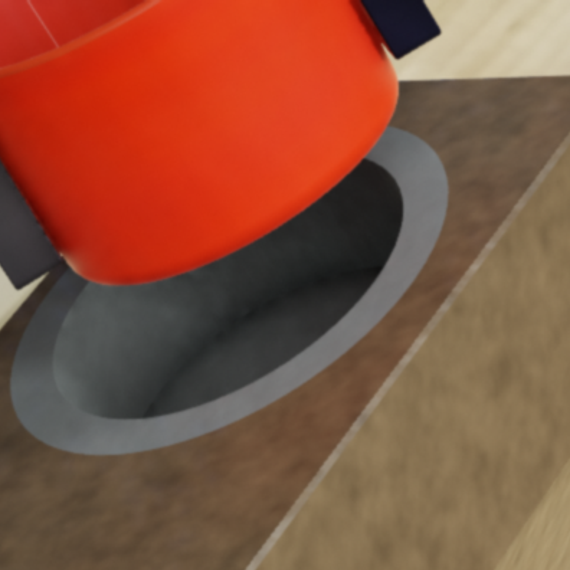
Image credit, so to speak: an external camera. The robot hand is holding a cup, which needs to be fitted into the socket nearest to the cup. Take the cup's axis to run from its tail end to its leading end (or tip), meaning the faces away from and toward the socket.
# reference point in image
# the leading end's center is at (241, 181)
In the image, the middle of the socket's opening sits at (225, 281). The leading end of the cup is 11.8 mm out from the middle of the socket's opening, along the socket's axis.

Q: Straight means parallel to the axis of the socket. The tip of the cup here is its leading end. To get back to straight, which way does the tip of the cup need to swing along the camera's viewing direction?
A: Away from the camera
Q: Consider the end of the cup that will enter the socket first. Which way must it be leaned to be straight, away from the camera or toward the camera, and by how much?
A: Away from the camera, 8°
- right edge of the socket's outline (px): (394, 177)
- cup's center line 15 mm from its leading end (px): (185, 89)
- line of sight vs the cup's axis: 71°
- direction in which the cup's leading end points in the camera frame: [0.47, 0.79, 0.40]
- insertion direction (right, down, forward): [0.44, 0.73, 0.52]
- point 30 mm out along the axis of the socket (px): (119, 111)
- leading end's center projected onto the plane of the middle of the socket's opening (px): (281, 247)
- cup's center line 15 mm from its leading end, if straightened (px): (188, 94)
